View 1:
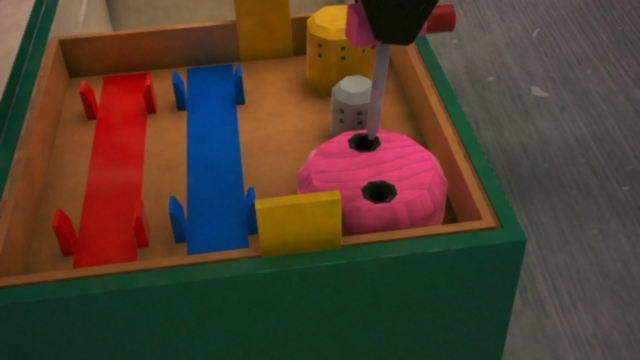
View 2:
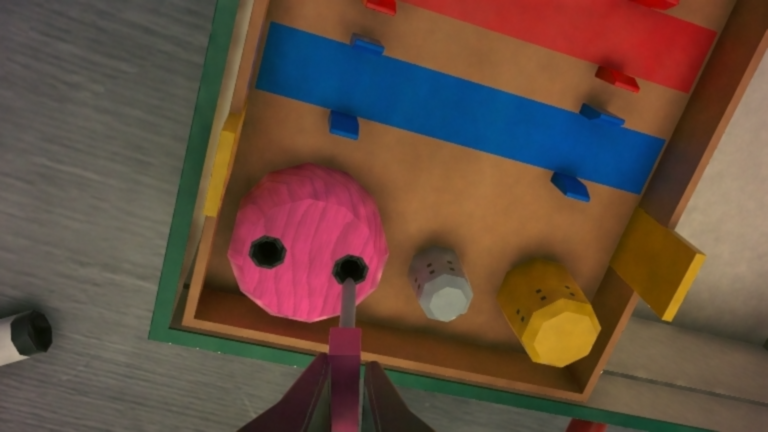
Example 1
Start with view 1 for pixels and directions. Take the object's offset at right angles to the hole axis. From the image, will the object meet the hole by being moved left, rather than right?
Yes
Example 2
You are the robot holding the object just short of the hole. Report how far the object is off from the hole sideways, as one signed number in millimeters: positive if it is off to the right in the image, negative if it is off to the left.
+2.2 mm
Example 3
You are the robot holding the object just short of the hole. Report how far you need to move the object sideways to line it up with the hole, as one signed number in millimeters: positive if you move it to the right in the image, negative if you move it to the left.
-2.2 mm
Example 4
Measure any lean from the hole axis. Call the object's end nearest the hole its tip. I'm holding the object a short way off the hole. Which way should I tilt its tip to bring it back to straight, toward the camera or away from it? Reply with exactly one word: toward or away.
toward
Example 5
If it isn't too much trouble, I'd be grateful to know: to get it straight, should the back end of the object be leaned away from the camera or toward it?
Away
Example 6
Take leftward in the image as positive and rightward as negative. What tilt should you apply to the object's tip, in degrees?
-5°
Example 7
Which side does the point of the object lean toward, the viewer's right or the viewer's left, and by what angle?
The viewer's left, 5°
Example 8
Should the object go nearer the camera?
Yes
